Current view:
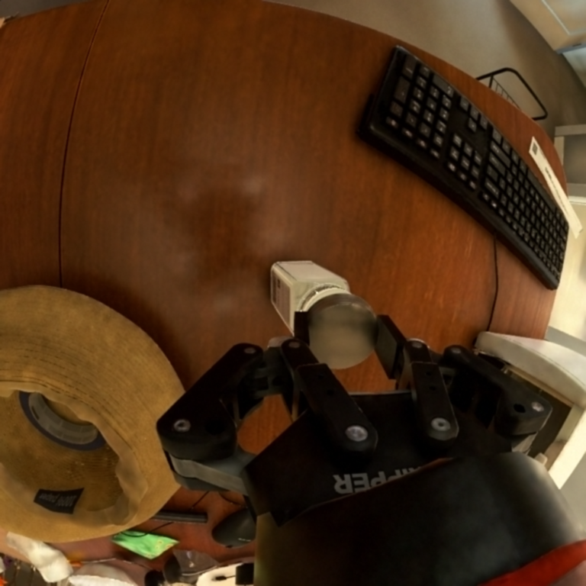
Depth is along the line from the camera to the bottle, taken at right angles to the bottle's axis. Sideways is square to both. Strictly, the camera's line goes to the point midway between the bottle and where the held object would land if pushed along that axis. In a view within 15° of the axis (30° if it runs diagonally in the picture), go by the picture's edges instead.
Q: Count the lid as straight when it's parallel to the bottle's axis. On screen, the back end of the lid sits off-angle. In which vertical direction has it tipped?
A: Down

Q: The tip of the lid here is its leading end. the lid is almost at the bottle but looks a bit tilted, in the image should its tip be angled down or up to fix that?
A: its tip should be angled down.

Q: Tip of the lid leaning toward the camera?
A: No

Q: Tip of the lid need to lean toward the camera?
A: Yes

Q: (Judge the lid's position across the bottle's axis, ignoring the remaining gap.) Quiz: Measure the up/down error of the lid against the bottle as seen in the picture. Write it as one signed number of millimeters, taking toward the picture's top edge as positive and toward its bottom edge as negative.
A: -1 mm

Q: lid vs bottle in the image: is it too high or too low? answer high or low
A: low

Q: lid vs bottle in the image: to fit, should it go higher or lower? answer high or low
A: high
